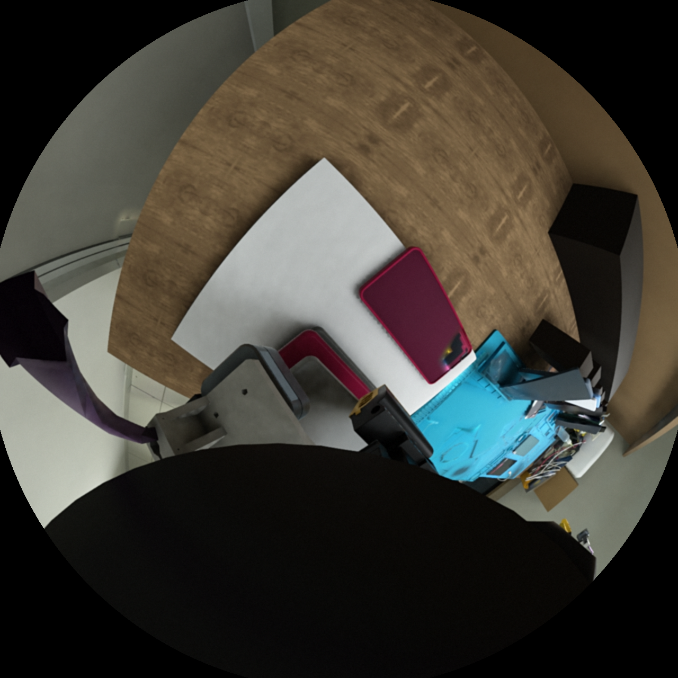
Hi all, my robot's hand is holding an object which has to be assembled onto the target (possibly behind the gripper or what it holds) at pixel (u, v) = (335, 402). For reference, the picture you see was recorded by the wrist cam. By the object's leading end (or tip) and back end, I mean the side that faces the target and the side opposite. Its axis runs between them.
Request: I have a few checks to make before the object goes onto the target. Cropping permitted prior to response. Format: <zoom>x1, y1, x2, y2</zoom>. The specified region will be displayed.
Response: <zoom>140, 270, 420, 550</zoom>
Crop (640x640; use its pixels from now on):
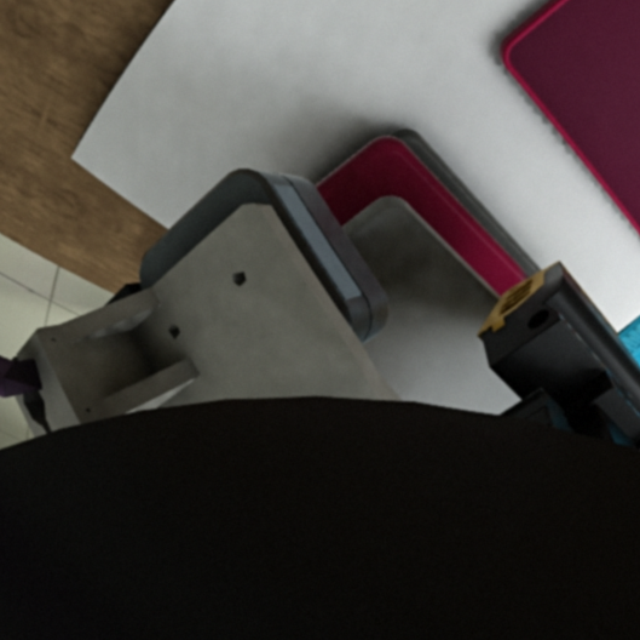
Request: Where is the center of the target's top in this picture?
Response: (445, 302)
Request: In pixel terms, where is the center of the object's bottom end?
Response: (437, 354)
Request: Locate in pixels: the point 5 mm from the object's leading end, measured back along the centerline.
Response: (440, 363)
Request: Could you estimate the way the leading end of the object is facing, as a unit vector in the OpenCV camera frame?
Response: [-0.26, -0.45, 0.85]
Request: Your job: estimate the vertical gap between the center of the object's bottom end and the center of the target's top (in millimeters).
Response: 35
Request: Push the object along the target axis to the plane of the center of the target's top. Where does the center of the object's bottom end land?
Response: (425, 293)
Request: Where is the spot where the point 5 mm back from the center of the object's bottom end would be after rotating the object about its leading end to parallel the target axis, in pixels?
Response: (439, 364)
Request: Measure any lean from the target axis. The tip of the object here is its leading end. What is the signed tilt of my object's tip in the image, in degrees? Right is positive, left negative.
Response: -5°
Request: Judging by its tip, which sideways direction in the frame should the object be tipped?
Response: Right
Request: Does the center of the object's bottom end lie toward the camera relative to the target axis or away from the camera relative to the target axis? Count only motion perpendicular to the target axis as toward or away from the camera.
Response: Toward
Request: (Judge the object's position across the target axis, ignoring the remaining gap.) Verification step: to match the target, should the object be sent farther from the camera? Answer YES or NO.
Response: YES
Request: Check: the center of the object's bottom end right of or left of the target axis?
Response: Left
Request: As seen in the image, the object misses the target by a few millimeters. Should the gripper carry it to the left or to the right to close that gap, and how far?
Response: To the right, 8 mm
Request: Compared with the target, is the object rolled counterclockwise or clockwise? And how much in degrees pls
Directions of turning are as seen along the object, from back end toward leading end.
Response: 1 degree clockwise
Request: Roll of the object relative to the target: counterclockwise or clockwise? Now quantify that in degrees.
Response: 1 degree clockwise
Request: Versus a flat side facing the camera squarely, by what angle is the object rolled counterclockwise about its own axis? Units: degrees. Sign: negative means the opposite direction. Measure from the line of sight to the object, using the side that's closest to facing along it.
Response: 24
